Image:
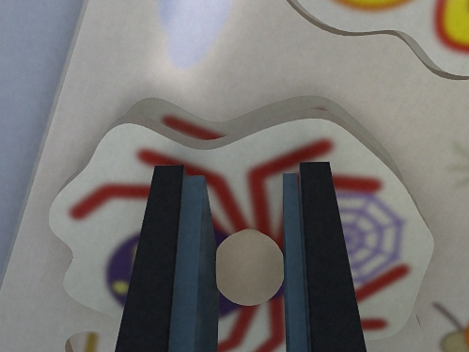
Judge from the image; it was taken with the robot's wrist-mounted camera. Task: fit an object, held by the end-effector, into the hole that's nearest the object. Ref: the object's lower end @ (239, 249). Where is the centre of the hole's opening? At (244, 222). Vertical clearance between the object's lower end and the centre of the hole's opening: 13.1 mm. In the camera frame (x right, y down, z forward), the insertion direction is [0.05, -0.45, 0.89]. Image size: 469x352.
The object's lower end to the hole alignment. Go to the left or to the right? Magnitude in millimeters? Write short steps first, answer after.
Leading end at (239, 249), hole at (244, 222)
Gap along the axis ≈ 13.1 mm
Pushed straight in, it lands at (242, 209)
Its miss has a component of 3.6 px to the left
Scale that way ≈ 4.91 px/mm
Offset = 3.6 / 4.91 = 0.7 mm
Final answer: right, 0.7 mm

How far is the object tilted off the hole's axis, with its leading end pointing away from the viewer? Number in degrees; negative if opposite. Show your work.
If it were straight, the object would be seen about 38° from end-on
It's seen about 39° from end-on
Its back end leans 39 - 38 = 1° away from the viewer, so its leading end points toward the viewer
Final answer: -1

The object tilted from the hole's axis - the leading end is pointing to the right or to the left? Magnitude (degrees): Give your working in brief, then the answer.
Leading end at (239, 249)
10 mm back along its center line: (237, 286)
If it were straight, that would be at (236, 286)
The difference has a component of 1.0 px to the right
At about 5.88 px/mm, that's 1.0 / 5.88 = 0.2 mm
Its back end leans asin(0.2 / 10) = 1° that way, so its leading end points to the left
Final answer: left, 1°

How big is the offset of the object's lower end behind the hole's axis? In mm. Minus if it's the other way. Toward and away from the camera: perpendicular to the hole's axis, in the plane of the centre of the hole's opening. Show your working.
Leading end at (239, 249), hole at (244, 222)
Gap along the axis ≈ 13.1 mm
Pushed straight in, it lands at (242, 209)
Its miss has a component of 13.6 px toward the viewer
Scale that way ≈ 4.06 px/mm
Offset = 13.6 / 4.06 = 3.3 mm
Final answer: -3.3
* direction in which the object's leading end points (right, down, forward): [0.04, -0.46, 0.89]
